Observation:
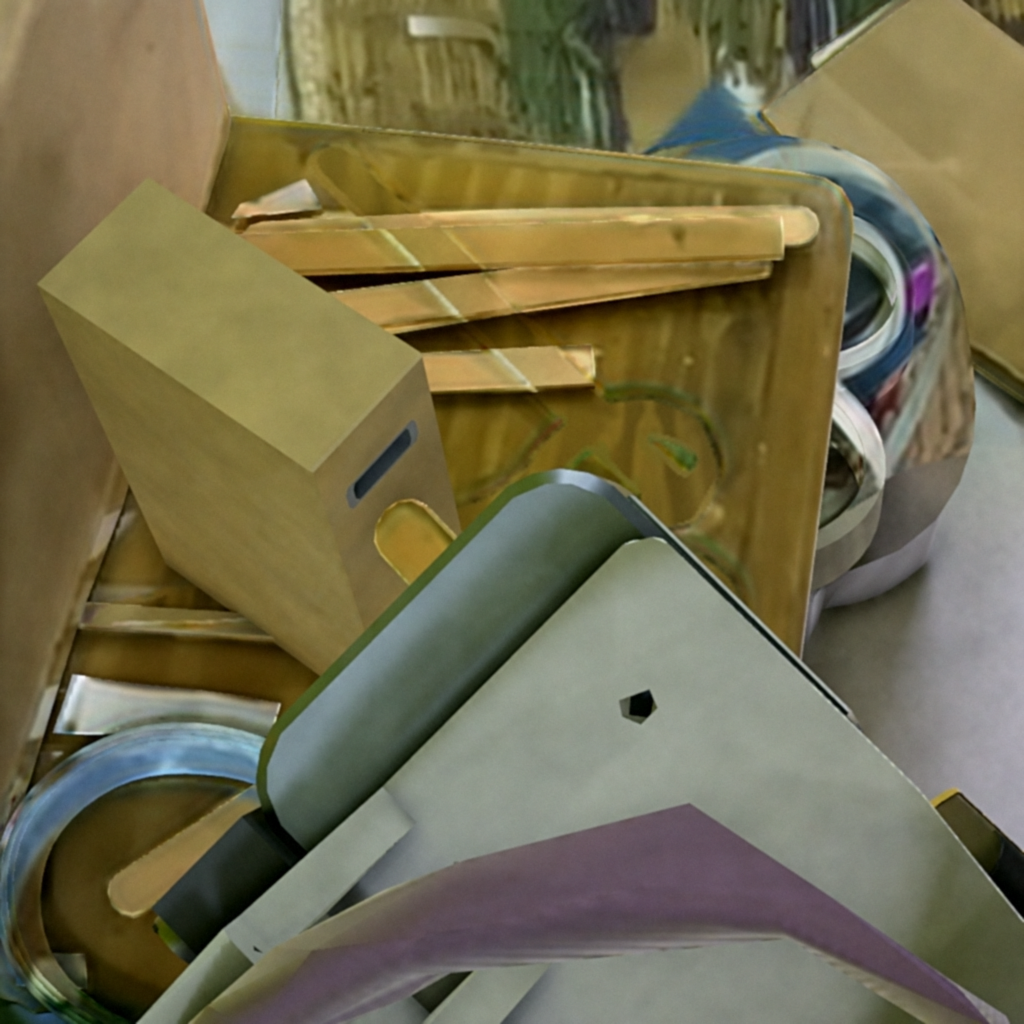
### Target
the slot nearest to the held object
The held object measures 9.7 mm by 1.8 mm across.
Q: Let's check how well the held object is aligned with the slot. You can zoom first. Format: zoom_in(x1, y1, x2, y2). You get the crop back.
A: zoom_in(180, 290, 490, 600)
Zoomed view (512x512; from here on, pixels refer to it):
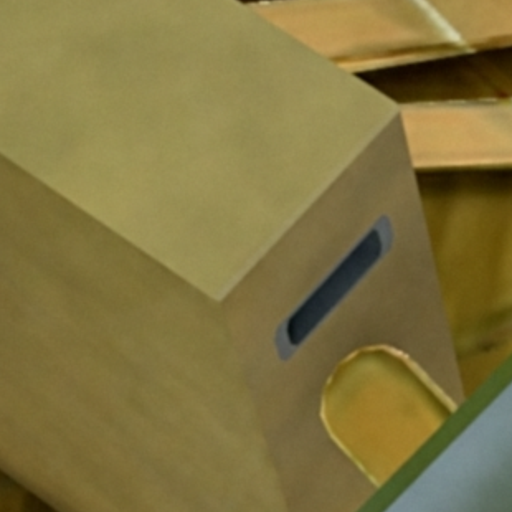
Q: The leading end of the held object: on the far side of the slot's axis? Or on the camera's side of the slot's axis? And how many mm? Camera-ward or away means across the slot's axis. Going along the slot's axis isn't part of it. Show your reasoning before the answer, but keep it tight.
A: Leading end at (340, 364), slot at (334, 287)
Gap along the axis ≈ 8.4 mm
Pushed straight in, it lands at (267, 315)
Its miss has a component of 39.8 px towards the camera
Scale that way ≈ 4.88 px/mm
Offset = 39.8 / 4.88 = 8.2 mm
=> 8.2 mm to the camera's side
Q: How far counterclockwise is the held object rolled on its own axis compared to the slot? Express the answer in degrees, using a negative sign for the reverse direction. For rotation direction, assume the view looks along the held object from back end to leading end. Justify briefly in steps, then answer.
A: Across its leading end, its midline runs from (313, 394) to (367, 335)
Matched to the slot, that would run from (308, 388) to (371, 340)
So it's rolled about 26° counterclockwise
=> +26
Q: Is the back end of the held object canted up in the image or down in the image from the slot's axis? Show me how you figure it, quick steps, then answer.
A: Leading end at (340, 364)
10 mm back along its center line: (414, 444)
If it were straight, that would be at (428, 424)
The difference has a component of 23.7 px down in the image
At about 11.72 px/mm, that's 23.7 / 11.72 = 2.0 mm
Its back end leans asin(2.0 / 10) = 12° that way, so its leading end points up in the image
=> Down
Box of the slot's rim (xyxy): [284, 224, 383, 350]
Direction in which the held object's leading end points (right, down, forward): [-0.65, -0.68, 0.34]
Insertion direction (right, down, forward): [-0.77, -0.51, 0.37]
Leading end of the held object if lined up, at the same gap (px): (406, 335)
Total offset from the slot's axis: 9.7 mm
